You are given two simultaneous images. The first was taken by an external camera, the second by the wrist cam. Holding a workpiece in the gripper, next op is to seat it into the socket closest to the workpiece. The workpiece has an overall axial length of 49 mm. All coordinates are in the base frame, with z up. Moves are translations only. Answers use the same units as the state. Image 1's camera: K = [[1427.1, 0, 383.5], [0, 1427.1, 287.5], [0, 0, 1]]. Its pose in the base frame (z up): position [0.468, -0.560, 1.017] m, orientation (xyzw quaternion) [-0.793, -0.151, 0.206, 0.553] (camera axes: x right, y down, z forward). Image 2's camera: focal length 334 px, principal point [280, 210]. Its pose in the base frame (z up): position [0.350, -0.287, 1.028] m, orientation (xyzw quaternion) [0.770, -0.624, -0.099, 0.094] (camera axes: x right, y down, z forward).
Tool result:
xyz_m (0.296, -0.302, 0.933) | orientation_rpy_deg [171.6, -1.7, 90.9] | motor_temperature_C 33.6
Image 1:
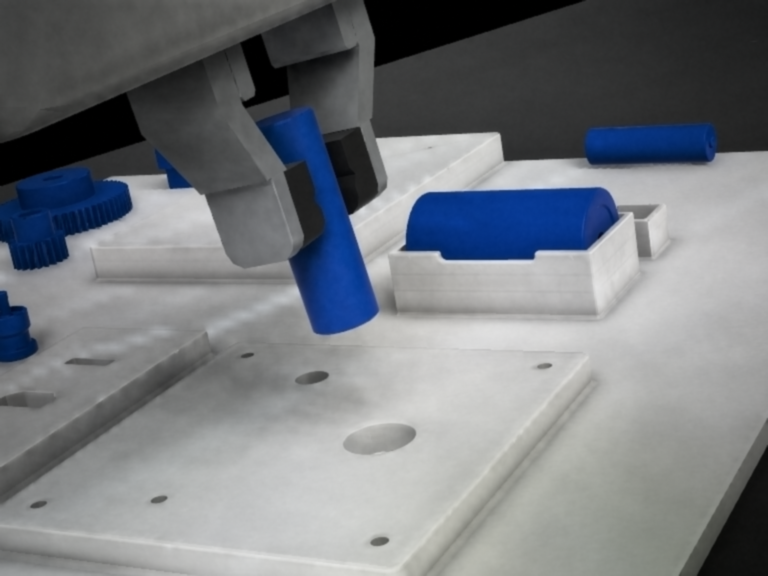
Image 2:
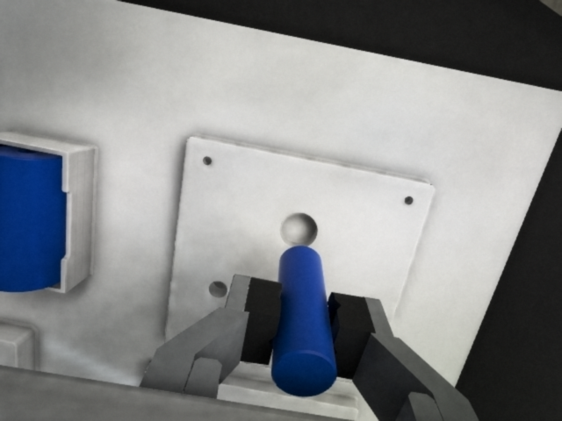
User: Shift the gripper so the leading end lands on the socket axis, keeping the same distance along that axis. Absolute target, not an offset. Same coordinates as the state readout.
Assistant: (0.299, -0.301, 0.933)
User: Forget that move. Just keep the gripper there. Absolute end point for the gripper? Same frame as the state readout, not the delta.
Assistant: (0.296, -0.302, 0.933)
